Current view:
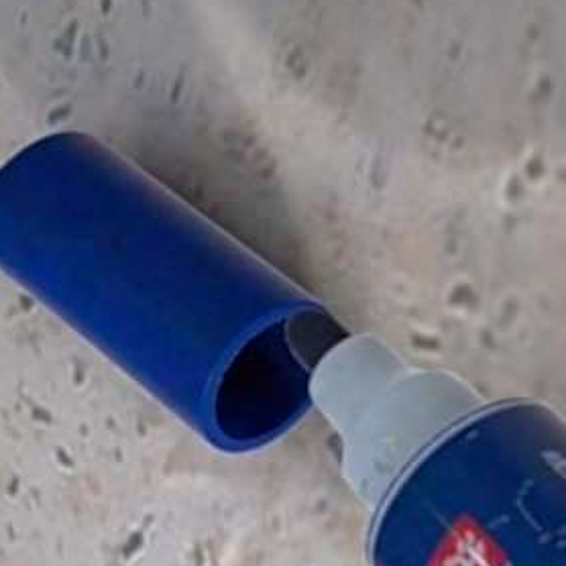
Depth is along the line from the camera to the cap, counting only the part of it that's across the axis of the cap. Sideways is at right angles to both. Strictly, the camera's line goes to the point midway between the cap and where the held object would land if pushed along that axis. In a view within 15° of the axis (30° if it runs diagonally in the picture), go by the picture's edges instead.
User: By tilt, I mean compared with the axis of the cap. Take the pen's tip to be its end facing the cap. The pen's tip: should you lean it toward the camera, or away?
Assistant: toward

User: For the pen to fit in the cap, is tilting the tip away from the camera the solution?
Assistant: No

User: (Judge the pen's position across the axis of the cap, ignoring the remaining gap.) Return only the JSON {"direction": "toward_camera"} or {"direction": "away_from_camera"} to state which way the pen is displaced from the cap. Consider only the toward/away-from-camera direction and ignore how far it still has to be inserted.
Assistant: {"direction": "toward_camera"}

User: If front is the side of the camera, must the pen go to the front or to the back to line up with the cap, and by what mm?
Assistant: To the back, 8.6 mm.

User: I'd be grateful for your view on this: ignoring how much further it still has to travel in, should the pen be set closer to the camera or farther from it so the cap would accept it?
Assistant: farther

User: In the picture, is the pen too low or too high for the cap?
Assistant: It's too high in the picture.

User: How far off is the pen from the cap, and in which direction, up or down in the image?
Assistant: 5.3 mm up

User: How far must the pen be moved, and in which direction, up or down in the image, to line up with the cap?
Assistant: 5.3 mm down

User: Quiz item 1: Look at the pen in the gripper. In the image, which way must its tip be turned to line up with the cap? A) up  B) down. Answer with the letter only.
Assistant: B

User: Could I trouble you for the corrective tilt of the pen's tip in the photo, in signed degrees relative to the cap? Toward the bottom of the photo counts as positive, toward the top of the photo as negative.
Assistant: +7°

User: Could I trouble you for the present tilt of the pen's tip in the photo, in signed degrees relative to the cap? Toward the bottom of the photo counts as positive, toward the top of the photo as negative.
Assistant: -7°
